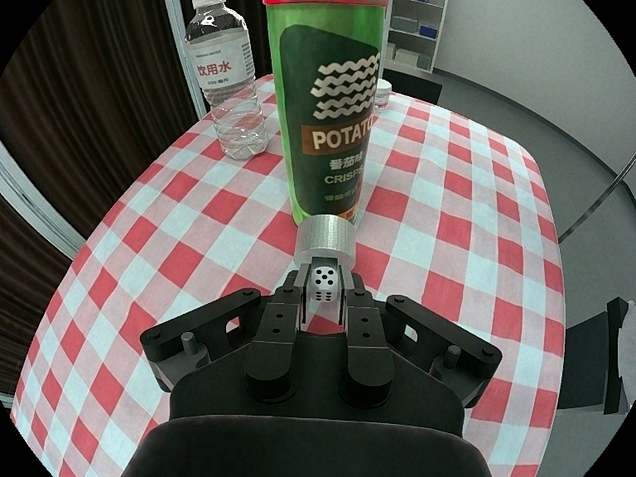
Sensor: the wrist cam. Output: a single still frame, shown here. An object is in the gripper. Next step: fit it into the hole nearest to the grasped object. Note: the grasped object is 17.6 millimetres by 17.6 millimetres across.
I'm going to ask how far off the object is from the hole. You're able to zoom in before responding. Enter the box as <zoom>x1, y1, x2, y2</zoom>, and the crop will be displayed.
<zoom>290, 220, 390, 320</zoom>
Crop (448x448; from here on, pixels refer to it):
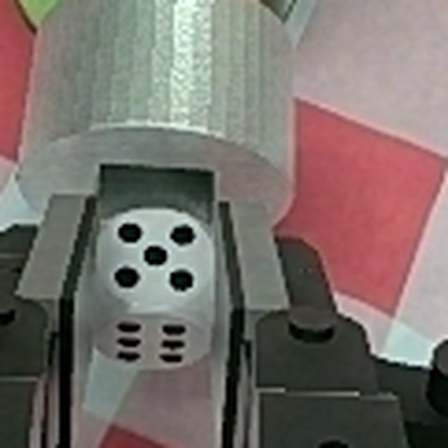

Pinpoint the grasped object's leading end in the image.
[156, 239]

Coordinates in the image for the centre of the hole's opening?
[154, 196]

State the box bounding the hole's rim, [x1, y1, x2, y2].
[90, 162, 221, 226]

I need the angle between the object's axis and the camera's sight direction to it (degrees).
55.6 degrees

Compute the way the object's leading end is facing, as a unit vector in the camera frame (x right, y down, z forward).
[0.06, -0.74, 0.67]

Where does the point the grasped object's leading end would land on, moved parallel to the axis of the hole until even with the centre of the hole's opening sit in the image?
[159, 191]

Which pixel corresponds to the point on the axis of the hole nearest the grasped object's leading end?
[151, 243]

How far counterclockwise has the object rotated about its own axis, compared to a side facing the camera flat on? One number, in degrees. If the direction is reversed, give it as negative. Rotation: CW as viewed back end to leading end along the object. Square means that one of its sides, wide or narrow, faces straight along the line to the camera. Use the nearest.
0.1

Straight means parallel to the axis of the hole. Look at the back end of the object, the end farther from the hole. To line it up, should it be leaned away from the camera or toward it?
Away

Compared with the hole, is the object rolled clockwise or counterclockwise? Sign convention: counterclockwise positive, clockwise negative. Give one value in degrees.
0.3

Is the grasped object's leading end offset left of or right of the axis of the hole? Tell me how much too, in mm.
right, 1 mm

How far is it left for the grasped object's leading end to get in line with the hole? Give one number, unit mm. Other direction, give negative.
1
